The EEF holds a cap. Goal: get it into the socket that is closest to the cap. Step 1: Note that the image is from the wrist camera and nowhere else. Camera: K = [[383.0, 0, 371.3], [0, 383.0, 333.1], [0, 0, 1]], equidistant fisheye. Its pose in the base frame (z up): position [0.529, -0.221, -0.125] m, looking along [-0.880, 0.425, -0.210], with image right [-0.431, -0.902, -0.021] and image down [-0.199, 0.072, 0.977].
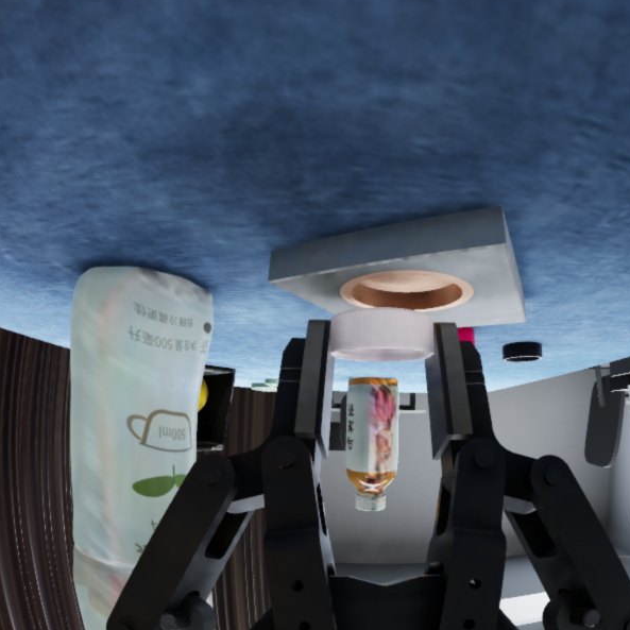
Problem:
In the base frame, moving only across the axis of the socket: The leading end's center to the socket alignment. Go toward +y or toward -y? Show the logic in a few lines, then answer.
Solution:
Move to the right ≈ 7.9 mm, along [-0.38, -0.92, 0.00]
Move away from the viewer ≈ 3.3 mm, along [-0.92, 0.38, 0.00]
y: 7.9 × -0.92 + 3.3 × 0.38 = -6.0 mm
Answer: -y
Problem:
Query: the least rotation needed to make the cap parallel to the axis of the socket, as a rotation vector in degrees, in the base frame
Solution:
[0, 2, 0]
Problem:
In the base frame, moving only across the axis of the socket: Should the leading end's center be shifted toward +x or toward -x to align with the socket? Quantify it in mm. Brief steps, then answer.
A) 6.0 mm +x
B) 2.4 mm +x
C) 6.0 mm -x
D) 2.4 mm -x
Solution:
Move to the right ≈ 7.9 mm, along [-0.38, -0.92, 0.00]
Move away from the viewer ≈ 3.3 mm, along [-0.92, 0.38, 0.00]
x: 7.9 × -0.38 + 3.3 × -0.92 = -6.0 mm
Answer: C
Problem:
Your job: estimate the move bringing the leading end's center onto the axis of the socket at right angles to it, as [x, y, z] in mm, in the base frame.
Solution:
[-6.0, -6.0, 0.0]
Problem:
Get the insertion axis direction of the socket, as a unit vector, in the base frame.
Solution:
[0.00, 0.00, -1.00]
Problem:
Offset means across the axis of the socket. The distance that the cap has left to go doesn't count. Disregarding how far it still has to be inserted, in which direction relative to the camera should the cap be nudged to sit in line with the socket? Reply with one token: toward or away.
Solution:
away
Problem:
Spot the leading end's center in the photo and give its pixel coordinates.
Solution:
[381, 319]
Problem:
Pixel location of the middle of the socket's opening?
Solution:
[406, 294]
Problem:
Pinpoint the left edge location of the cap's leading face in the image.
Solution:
[331, 319]
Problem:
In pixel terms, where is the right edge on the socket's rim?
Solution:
[461, 295]
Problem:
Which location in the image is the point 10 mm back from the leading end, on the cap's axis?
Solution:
[381, 350]
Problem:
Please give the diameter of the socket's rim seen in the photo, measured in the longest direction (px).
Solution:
112
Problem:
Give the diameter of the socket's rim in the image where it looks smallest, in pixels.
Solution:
35
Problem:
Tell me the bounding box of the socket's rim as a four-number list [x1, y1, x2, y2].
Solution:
[350, 275, 462, 309]
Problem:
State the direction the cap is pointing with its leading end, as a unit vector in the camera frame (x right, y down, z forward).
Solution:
[0.01, -0.98, 0.19]
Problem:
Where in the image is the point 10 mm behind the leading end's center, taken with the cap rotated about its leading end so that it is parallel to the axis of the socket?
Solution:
[381, 350]
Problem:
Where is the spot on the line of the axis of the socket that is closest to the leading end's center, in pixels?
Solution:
[406, 321]
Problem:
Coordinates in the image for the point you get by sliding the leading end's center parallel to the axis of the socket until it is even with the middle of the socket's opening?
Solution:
[382, 291]
